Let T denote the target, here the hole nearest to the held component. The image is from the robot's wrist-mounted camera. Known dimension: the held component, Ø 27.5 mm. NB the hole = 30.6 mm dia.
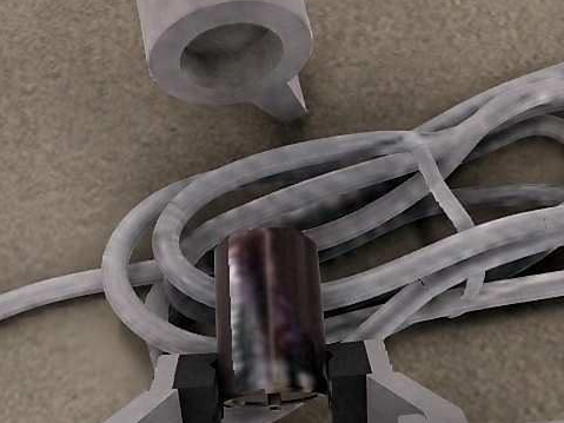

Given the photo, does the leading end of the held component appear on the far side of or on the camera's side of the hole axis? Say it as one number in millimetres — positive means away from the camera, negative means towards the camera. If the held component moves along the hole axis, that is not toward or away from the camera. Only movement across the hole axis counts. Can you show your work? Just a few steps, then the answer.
Leading end at (265, 244), hole at (232, 58)
Gap along the axis ≈ 56.9 mm
Pushed straight in, it lands at (227, 69)
Its miss has a component of 10.2 px away from the camera
Scale that way ≈ 2.05 px/mm
Offset = 10.2 / 2.05 = 5.0 mm
Final answer: 5.0
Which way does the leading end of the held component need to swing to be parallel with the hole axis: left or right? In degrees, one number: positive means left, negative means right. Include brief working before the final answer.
Leading end at (265, 244)
30 mm back along its center line: (272, 356)
If it were straight, that would be at (289, 353)
The difference has a component of 17.2 px left
At about 3.98 px/mm, that's 17.2 / 3.98 = 4.3 mm
Its rear end leans asin(4.3 / 30) = 8° that way, so its leading end points right
Final answer: 8
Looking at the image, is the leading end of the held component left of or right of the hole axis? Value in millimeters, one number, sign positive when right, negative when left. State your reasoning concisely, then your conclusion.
Leading end at (265, 244), hole at (232, 58)
Gap along the axis ≈ 56.9 mm
Pushed straight in, it lands at (227, 69)
Its miss has a component of 6.7 px left
Scale that way ≈ 3.39 px/mm
Offset = 6.7 / 3.39 = 2.0 mm
Final answer: -2.0
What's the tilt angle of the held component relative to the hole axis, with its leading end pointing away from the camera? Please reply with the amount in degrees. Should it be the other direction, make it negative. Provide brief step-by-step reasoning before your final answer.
Leading end at (265, 244)
30 mm back along its center line: (272, 356)
If it were straight, that would be at (289, 353)
The difference has a component of 0.2 px towards the camera
At about 0.75 px/mm, that's 0.2 / 0.75 = 0.3 mm
Its rear end leans asin(0.3 / 30) = 1° that way, so its leading end points away from the camera
Final answer: 1
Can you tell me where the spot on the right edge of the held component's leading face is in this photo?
(315, 240)
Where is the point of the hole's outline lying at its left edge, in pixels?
(180, 69)
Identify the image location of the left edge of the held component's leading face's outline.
(215, 248)
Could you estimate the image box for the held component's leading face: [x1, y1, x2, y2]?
[215, 225, 315, 260]
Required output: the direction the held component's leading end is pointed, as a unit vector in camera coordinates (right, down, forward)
[-0.07, -0.93, 0.37]
